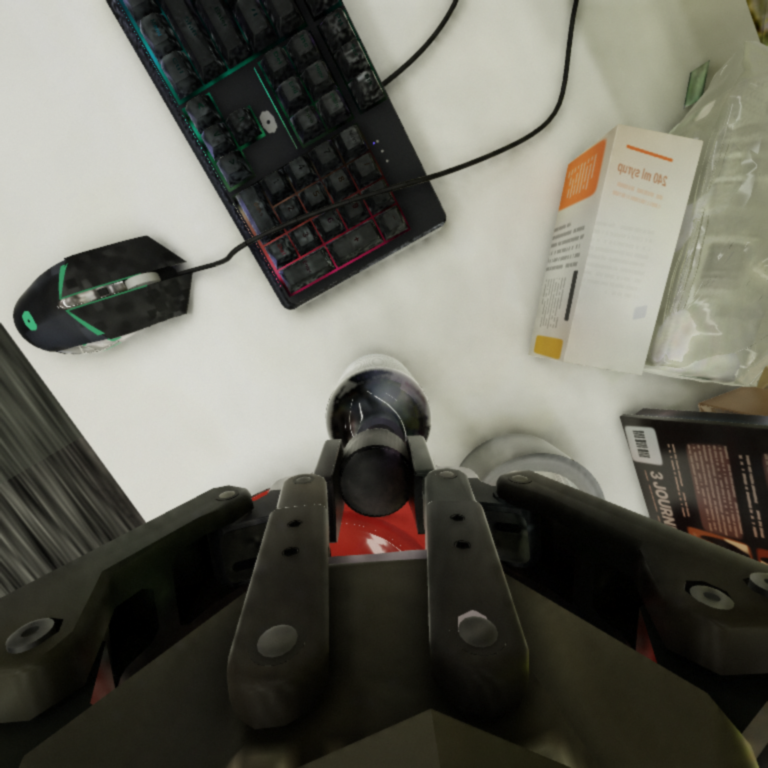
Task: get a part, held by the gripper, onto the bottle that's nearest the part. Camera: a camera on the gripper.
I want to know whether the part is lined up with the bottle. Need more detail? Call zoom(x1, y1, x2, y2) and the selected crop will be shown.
zoom(320, 370, 460, 510)
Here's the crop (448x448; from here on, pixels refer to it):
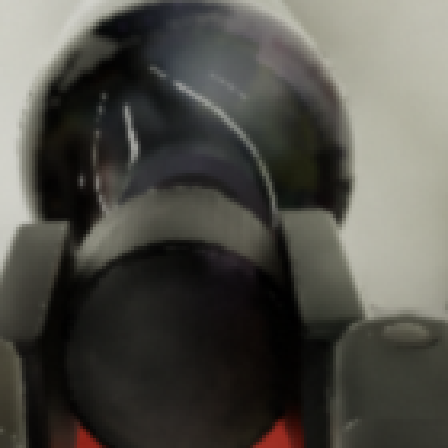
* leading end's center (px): (179, 292)
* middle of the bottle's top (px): (191, 229)
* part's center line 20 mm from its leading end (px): (181, 357)
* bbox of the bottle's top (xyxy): [113, 154, 268, 302]
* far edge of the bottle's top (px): (194, 303)
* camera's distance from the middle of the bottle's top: 17.6 cm
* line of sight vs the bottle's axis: 18 degrees
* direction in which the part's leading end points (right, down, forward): [-0.03, -0.14, 0.99]
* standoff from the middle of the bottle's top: 24.5 mm
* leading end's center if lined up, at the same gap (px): (195, 289)
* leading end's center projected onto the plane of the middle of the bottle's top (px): (177, 231)
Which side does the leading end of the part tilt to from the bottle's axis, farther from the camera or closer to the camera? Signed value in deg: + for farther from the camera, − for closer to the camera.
+1
